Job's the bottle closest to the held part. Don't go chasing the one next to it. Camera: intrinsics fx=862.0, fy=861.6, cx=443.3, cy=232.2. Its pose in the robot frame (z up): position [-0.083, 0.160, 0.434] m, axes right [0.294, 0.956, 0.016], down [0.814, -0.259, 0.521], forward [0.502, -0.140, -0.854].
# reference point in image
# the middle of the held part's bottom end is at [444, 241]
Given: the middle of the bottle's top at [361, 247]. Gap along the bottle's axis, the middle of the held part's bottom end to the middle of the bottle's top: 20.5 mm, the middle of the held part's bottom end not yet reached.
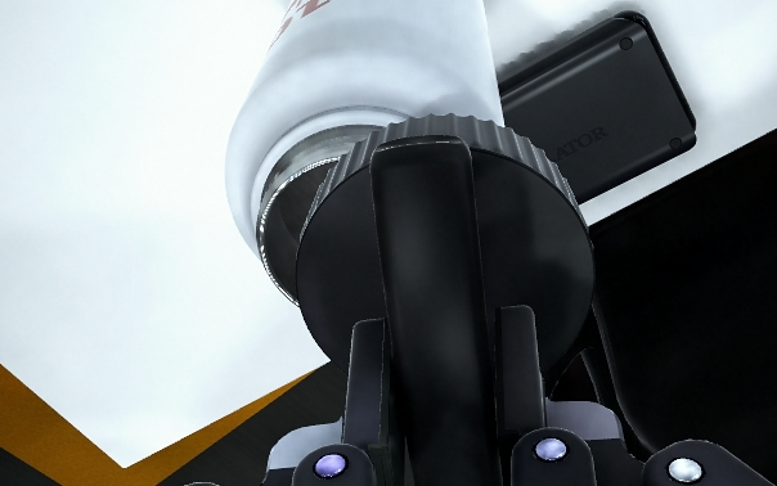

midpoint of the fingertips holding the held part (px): [447, 354]
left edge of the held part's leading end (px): [308, 234]
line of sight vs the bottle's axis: 33 degrees
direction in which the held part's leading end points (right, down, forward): [-0.01, -0.46, 0.89]
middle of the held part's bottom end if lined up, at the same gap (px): [355, 289]
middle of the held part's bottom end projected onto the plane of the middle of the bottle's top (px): [443, 201]
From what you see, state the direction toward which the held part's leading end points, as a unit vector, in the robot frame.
[0.07, -0.02, -1.00]
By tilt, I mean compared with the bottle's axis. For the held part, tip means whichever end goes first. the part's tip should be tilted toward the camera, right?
yes
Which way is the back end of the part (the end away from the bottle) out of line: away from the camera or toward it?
Toward it
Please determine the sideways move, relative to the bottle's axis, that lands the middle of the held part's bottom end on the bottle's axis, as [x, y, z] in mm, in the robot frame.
[7.0, -26.1, 0.0]
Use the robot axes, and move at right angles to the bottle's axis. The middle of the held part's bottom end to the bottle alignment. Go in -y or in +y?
-y
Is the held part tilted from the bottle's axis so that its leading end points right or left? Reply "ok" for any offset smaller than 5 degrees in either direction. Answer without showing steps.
ok
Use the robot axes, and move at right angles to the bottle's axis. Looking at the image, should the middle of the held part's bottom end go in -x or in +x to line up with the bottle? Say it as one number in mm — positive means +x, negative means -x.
7.0
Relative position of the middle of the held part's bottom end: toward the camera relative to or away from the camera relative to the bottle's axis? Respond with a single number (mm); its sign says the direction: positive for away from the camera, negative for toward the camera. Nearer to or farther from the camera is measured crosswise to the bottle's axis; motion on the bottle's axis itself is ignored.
-16.0
